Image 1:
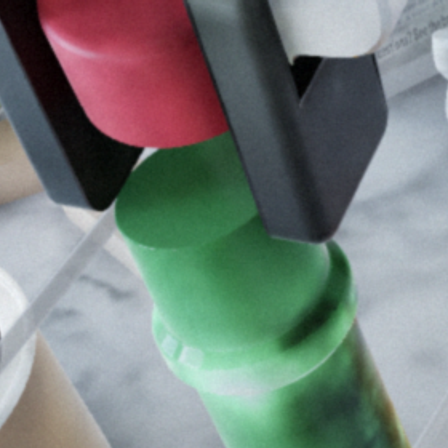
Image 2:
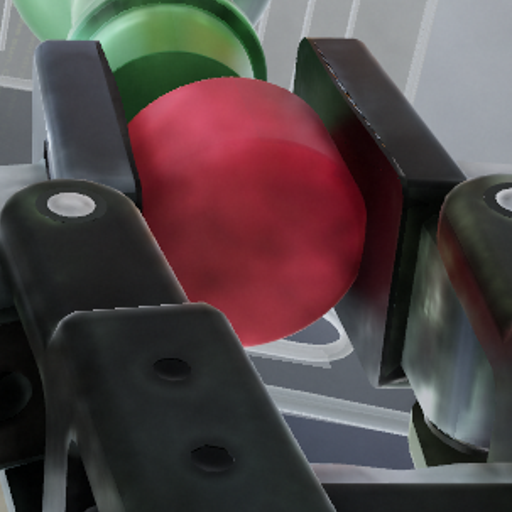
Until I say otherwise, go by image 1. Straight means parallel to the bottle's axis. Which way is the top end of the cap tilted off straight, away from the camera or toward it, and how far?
Toward the camera, 10 degrees
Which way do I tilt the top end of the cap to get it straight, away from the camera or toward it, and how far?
Away from the camera, 10 degrees
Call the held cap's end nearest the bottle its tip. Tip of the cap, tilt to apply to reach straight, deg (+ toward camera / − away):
10°
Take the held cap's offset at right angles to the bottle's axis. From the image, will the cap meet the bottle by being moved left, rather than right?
Yes
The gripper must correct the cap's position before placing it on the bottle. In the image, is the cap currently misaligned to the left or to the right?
To the right
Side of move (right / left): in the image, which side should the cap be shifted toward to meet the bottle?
Left
